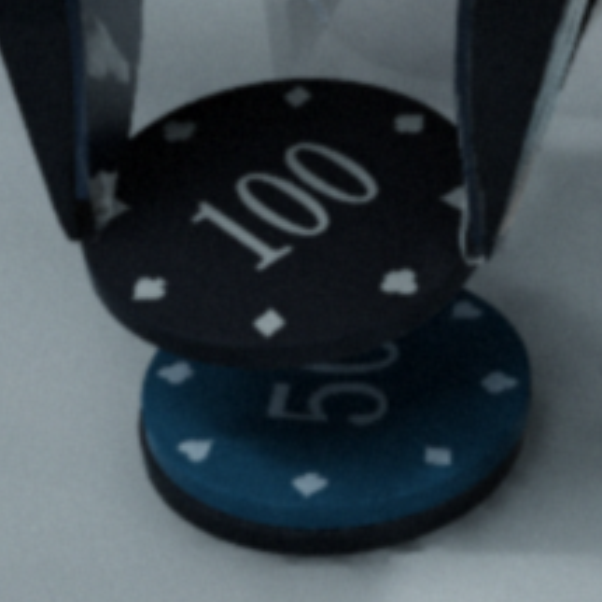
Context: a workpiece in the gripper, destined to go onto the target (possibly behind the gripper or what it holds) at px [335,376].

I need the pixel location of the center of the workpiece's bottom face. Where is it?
(287, 226)
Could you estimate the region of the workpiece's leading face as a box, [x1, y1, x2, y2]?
[86, 100, 490, 370]
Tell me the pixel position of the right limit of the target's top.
(530, 356)
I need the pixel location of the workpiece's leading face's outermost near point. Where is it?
(301, 368)
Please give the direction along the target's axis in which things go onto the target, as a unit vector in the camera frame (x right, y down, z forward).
[0.05, 0.82, 0.56]
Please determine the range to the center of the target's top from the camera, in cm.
21.7 cm
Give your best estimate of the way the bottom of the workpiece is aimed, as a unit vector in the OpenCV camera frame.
[0.07, 0.74, 0.67]
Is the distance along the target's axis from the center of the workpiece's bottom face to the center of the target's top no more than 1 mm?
No
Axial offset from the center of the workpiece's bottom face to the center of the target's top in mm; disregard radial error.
17 mm
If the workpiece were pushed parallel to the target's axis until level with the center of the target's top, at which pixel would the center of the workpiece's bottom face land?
(303, 370)
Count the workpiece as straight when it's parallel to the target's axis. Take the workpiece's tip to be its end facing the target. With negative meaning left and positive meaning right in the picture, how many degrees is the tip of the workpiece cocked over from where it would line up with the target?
2°
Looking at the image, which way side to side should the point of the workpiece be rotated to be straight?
Left
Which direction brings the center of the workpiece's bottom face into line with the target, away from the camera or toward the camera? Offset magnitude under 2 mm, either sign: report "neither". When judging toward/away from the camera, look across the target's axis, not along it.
neither
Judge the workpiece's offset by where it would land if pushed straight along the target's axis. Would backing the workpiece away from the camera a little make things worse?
Yes
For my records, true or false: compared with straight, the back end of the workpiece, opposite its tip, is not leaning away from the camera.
True
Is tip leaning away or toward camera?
away
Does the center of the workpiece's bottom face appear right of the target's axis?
No
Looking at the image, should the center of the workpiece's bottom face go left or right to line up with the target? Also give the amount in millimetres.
Right, 3 mm
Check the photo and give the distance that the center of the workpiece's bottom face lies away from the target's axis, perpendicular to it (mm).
3 mm
